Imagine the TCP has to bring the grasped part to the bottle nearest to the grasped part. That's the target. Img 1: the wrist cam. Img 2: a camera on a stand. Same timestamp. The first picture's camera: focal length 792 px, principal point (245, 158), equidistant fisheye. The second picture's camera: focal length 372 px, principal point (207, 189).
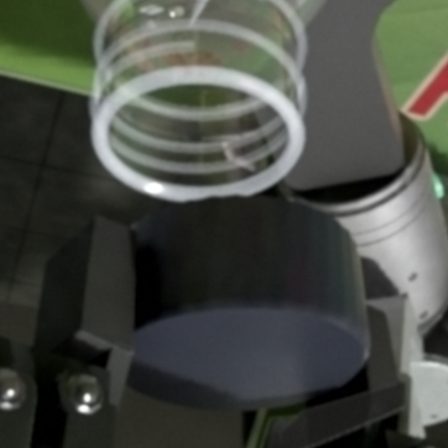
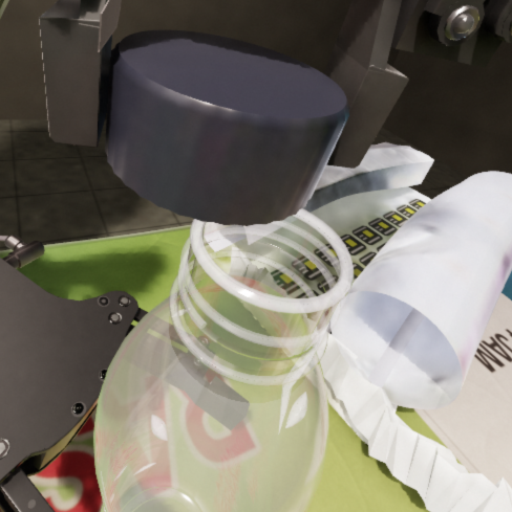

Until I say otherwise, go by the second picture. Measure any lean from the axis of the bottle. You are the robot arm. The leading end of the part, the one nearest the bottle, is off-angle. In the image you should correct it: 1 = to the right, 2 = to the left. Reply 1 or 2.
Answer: 1

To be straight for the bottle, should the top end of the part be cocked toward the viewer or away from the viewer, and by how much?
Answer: Away from the viewer, 2°

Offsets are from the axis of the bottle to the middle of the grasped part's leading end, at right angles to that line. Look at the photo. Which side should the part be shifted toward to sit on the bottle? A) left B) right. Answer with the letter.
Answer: B

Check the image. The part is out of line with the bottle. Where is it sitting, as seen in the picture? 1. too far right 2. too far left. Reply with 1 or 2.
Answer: 2

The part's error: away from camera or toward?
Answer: Away from the camera.

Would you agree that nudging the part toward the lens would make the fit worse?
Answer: No

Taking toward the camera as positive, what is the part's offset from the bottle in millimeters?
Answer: -2.8 mm
